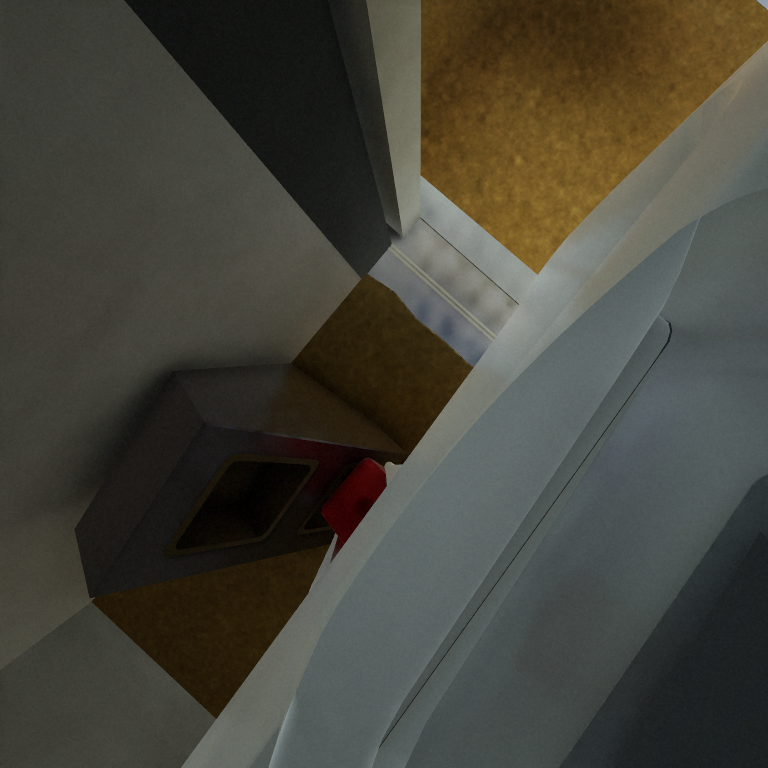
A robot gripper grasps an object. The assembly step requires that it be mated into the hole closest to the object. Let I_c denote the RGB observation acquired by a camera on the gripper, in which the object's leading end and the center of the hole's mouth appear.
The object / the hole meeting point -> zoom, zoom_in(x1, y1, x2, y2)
zoom_in(270, 340, 460, 530)
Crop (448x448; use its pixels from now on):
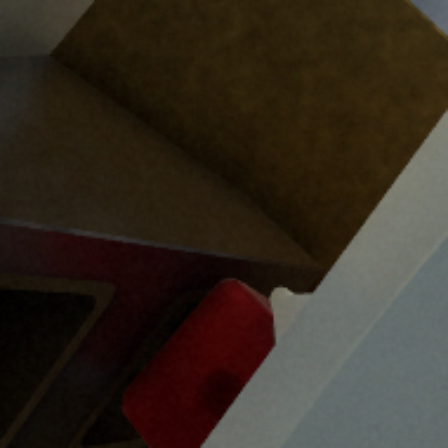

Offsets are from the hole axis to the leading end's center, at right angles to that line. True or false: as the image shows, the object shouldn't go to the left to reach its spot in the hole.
False

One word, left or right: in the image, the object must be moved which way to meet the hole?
left

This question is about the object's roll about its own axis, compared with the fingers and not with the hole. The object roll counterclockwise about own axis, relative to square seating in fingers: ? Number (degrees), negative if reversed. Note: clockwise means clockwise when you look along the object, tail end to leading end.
-6

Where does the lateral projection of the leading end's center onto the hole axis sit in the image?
(197, 388)

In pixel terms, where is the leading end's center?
(205, 350)

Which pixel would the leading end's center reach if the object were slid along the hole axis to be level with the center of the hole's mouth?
(192, 334)

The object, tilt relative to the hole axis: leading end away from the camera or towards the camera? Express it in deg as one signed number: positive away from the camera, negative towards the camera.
4

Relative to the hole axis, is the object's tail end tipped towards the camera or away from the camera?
towards

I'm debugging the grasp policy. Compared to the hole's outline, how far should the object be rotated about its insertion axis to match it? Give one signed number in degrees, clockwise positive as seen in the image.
-13°

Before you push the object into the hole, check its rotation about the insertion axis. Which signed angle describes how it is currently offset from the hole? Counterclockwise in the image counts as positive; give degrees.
-13°

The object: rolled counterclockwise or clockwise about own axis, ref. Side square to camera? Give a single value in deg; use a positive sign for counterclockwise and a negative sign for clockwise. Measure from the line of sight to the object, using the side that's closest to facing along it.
12

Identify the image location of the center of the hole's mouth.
(184, 372)

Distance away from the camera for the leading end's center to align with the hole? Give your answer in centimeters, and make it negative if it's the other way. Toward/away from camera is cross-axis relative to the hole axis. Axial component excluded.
1.2

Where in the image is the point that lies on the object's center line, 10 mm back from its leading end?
(235, 383)

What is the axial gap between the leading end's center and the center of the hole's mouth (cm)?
0.5 cm
